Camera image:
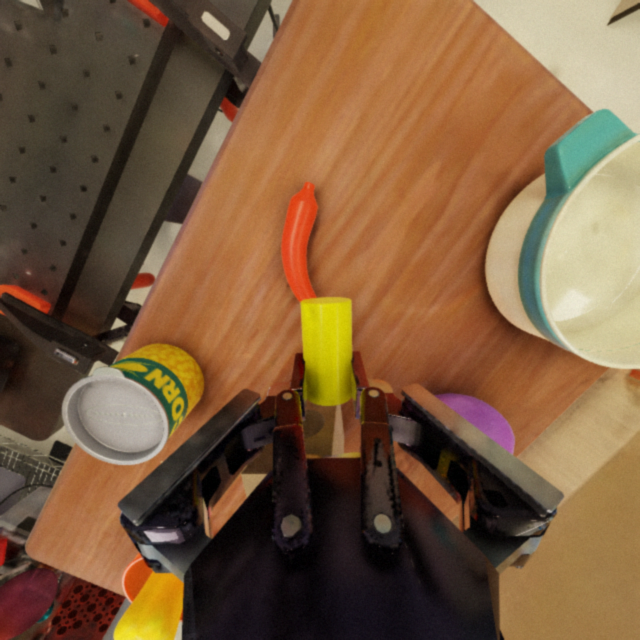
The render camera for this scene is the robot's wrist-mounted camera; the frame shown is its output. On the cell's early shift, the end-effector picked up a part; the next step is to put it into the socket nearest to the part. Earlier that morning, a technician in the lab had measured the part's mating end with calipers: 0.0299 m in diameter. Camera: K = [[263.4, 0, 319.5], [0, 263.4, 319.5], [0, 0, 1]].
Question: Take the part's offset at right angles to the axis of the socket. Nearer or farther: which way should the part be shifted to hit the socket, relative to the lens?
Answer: Farther
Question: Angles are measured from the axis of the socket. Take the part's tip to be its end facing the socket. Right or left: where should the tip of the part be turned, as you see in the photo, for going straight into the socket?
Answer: right
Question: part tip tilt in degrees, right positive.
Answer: -5
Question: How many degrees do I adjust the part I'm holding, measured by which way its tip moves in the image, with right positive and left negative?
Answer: 5°
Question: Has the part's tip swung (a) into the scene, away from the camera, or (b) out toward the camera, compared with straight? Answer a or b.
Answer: b
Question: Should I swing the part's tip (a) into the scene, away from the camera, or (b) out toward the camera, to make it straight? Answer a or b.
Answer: a
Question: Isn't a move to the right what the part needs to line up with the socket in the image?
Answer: No
